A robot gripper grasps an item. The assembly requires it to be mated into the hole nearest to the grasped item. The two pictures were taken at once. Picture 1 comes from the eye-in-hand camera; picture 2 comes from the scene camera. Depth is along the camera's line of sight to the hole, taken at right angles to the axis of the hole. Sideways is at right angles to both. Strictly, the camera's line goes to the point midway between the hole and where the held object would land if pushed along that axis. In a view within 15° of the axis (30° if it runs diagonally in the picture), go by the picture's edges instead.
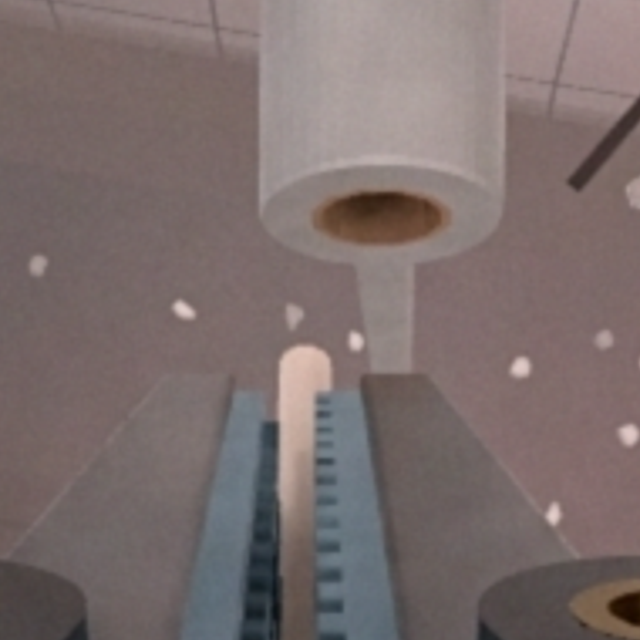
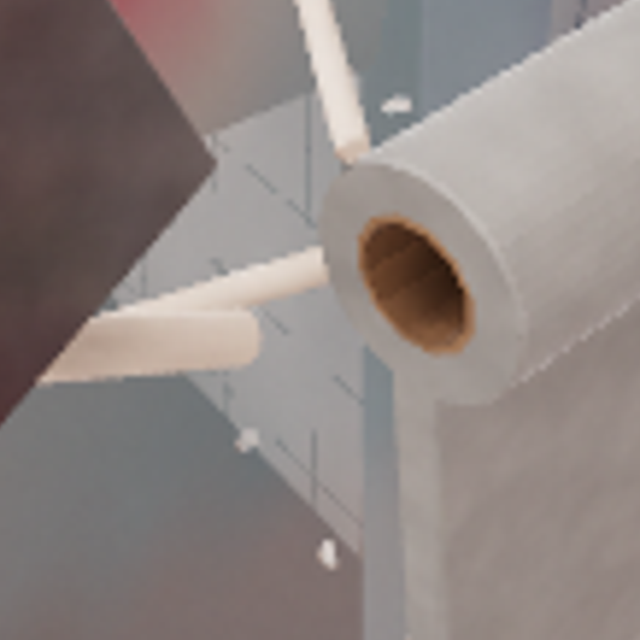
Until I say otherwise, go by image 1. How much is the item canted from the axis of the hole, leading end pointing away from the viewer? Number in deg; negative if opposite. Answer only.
28
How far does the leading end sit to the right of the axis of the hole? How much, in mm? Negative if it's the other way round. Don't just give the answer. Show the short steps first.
Leading end at (305,360), hole at (380,218)
Gap along the axis ≈ 11.1 mm
Pushed straight in, it lands at (306,228)
Its miss has a component of 74.1 px to the left
Scale that way ≈ 12.22 px/mm
Offset = 74.1 / 12.22 = 6.1 mm
So: -6.1
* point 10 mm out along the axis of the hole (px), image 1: (380,339)
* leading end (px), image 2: (244,337)
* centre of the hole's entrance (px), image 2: (414,285)
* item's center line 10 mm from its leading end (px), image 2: (147,344)
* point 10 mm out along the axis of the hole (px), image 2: (314,349)
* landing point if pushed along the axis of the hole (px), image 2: (353,269)
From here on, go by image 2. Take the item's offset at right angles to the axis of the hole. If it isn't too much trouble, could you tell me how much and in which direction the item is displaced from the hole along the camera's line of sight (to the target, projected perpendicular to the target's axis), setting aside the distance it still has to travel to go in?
5.4 mm away from the camera
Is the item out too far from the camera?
Yes
